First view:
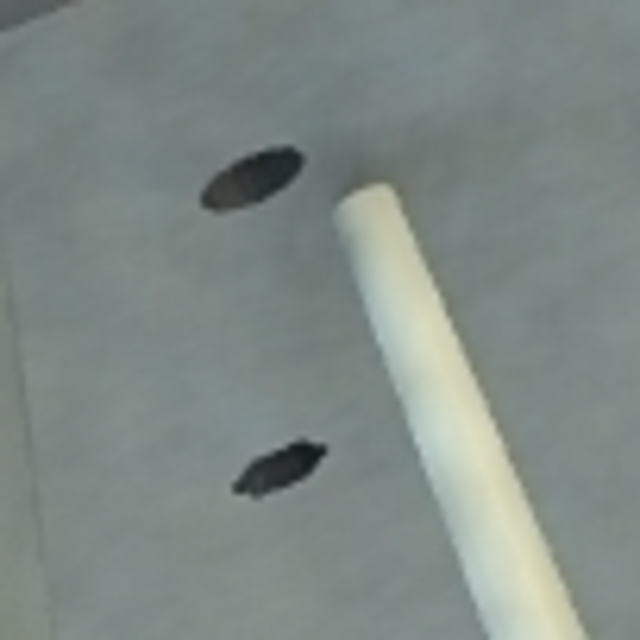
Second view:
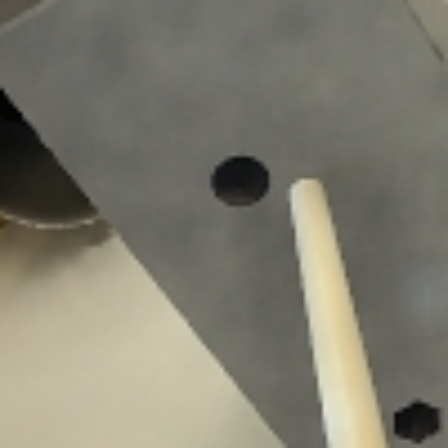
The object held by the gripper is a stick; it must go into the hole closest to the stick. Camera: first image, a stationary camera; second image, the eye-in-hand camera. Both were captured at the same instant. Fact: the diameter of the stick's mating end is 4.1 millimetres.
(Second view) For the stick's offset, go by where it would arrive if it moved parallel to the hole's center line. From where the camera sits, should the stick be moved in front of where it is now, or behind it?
in front

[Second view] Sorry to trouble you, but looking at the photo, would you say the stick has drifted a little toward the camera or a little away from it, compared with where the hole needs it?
away

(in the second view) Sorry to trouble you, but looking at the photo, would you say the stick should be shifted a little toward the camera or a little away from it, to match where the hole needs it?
toward

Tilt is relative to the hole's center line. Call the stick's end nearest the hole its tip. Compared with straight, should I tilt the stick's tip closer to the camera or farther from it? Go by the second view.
Farther from the camera.

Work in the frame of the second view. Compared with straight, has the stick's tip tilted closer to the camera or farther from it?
Closer to the camera.

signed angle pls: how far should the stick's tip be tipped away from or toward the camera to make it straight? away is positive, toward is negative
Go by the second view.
+8°

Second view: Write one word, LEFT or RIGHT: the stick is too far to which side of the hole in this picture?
RIGHT

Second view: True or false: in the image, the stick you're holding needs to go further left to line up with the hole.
True
